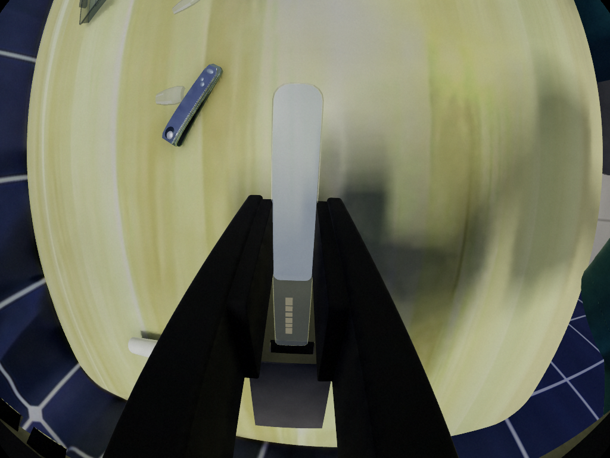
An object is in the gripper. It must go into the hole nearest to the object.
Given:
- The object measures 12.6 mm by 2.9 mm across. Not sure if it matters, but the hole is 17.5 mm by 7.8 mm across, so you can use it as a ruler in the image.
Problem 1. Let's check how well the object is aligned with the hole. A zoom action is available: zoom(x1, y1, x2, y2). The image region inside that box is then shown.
zoom(220, 210, 380, 370)
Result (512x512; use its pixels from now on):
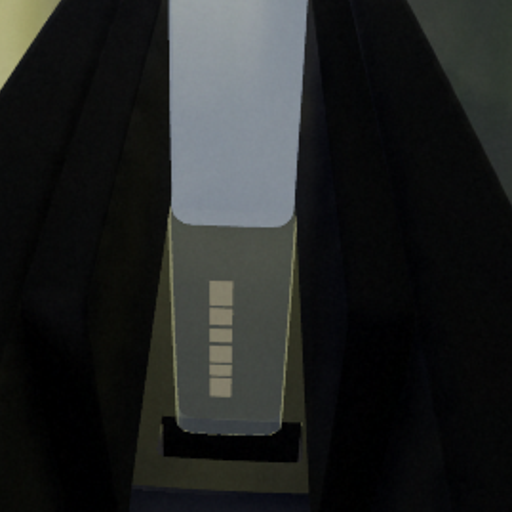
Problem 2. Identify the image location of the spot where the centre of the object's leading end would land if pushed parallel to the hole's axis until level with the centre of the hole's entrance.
(228, 431)
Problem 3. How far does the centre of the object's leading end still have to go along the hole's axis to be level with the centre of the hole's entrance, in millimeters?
0.7 mm
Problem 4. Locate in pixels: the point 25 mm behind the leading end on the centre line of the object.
(231, 274)
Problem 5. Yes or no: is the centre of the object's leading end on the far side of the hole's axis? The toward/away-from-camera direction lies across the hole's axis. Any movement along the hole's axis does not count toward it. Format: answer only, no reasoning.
Yes
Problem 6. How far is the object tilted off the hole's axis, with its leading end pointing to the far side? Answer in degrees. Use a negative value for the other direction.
11
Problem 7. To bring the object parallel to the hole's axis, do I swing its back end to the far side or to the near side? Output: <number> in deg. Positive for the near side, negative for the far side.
-11
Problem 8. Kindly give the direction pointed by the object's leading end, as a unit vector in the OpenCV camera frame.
[-0.04, 0.91, 0.42]
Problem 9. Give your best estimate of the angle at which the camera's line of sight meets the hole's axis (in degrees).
50
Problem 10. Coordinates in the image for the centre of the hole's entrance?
(230, 439)
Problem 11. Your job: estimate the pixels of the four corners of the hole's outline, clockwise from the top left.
(162, 416), (301, 422), (303, 463), (155, 455)
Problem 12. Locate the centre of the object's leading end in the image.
(229, 427)
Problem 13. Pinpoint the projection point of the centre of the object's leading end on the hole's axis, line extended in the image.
(230, 435)
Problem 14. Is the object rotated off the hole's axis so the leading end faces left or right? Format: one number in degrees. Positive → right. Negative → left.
1
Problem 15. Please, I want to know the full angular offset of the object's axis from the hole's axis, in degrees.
11
